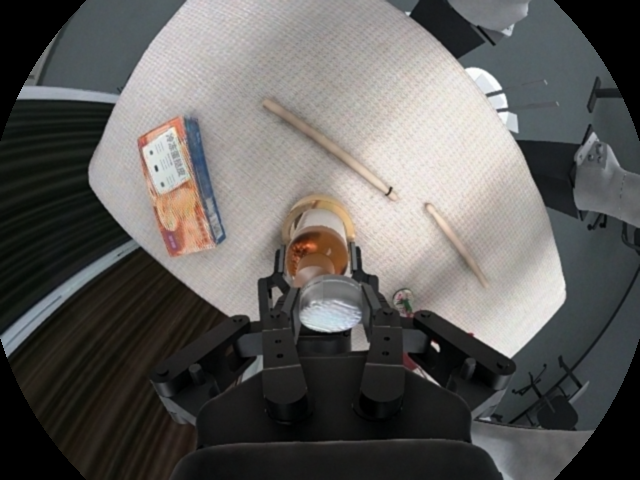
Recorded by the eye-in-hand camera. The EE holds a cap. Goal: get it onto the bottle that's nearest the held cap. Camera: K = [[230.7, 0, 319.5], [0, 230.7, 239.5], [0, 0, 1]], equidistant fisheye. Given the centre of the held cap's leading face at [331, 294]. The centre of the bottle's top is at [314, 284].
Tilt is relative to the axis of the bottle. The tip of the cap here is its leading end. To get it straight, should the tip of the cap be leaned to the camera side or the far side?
Lean it 19° to the far side.
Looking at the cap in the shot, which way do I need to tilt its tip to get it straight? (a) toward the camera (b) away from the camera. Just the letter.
b
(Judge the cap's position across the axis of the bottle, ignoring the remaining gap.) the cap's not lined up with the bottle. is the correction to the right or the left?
to the left
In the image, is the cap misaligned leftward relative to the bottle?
No
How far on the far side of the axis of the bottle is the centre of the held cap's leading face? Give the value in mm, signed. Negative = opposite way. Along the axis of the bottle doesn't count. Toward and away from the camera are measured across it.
-13.6
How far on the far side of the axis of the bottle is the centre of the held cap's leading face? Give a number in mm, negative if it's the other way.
-13.6
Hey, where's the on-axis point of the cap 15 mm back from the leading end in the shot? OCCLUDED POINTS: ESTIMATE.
[331, 313]
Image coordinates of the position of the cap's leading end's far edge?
[329, 310]
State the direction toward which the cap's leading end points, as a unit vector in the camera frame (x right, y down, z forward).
[0.01, -0.64, 0.77]
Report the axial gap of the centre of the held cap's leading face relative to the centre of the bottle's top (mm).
34.0 mm
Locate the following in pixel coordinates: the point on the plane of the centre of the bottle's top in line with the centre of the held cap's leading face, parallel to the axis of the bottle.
[329, 270]
